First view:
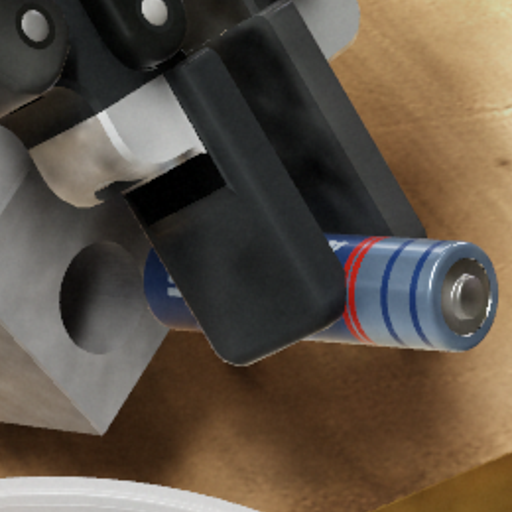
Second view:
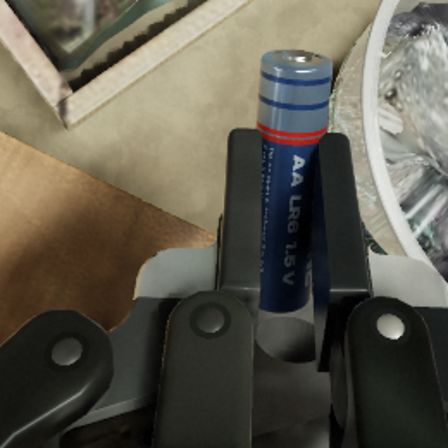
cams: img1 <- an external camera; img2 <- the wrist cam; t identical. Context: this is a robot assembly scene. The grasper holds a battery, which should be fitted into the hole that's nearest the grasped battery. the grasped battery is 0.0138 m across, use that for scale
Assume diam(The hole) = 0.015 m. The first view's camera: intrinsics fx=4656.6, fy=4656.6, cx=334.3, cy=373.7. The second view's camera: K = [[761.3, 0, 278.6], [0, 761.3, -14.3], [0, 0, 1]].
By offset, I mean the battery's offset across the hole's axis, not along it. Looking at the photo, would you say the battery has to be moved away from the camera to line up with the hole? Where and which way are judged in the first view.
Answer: No

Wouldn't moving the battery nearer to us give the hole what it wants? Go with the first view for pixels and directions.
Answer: Yes

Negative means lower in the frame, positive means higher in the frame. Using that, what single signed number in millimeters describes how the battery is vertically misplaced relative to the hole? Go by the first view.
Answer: +3.7 mm

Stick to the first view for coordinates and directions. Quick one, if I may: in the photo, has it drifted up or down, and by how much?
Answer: Up, 3.7 mm

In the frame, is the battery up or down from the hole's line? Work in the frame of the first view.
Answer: It's up from the line in the frame.

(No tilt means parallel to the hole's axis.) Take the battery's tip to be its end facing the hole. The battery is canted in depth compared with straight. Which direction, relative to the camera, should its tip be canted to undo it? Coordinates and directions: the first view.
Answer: Away from the camera
